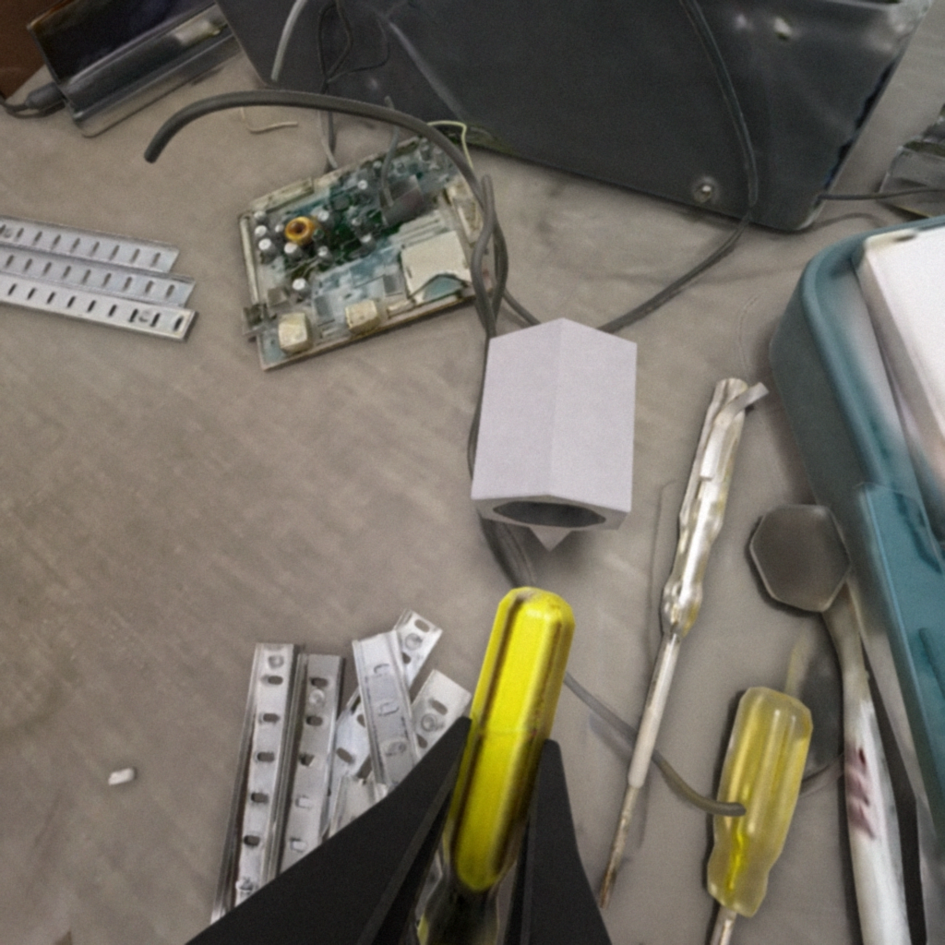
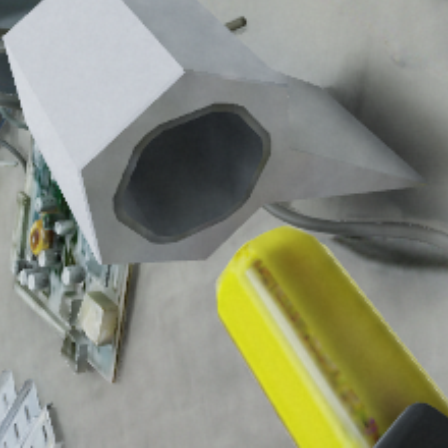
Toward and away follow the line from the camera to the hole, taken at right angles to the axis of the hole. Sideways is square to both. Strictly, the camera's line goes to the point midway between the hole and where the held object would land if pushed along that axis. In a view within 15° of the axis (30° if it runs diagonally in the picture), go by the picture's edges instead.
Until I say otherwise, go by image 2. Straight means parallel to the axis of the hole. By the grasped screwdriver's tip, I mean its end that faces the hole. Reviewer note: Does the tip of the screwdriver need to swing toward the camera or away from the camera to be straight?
The tip needs to swing 14.0° away from the camera.
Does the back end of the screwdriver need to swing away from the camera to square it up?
No
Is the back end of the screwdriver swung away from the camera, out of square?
Yes
